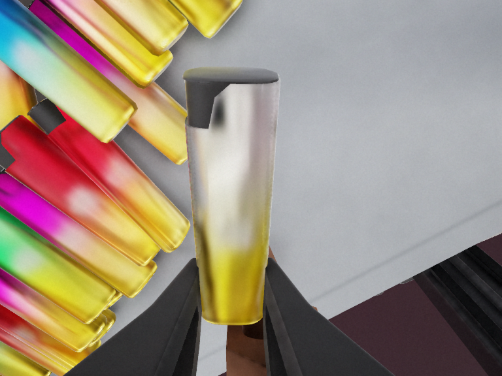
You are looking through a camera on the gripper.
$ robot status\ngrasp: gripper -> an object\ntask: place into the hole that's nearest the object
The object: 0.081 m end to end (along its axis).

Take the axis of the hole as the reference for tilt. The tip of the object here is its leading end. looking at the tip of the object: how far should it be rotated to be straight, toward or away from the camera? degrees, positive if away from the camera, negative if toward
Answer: -12°
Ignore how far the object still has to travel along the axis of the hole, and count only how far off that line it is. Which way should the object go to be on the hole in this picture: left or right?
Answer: right
